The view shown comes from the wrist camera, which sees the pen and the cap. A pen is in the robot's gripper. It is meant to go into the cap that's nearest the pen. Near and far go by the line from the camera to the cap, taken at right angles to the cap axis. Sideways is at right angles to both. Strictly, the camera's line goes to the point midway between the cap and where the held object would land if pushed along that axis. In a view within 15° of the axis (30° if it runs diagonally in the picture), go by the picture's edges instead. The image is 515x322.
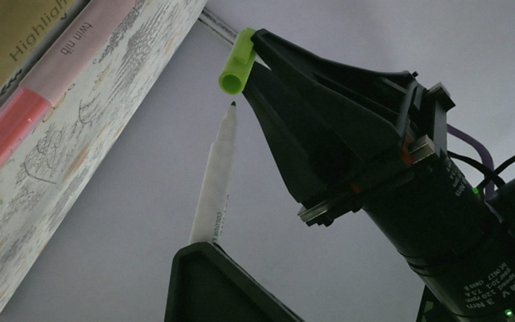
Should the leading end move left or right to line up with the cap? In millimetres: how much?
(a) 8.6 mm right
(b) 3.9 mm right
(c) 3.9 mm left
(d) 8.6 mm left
c
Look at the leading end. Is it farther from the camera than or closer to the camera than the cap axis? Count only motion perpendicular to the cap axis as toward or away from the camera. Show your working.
Leading end at (234, 101), cap at (231, 83)
Gap along the axis ≈ 1.9 mm
Pushed straight in, it lands at (235, 98)
Its miss has a component of 12.5 px farther from the camera
Scale that way ≈ 1.96 px/mm
Offset = 12.5 / 1.96 = 6.4 mm
=> Farther
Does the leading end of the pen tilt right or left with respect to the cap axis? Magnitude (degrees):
8° left
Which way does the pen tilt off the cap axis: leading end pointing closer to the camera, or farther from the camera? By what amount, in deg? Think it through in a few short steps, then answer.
If it were straight, the pen would be seen about 36° from end-on
It's seen about 52° from end-on
Its rear end leans 52 - 36 = 16° farther from the camera, so its leading end points closer to the camera
=> 16° closer
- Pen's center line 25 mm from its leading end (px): (223, 150)
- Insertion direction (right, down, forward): [0.16, -0.67, 0.72]
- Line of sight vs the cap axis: 33°
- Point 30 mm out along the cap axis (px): (213, 126)
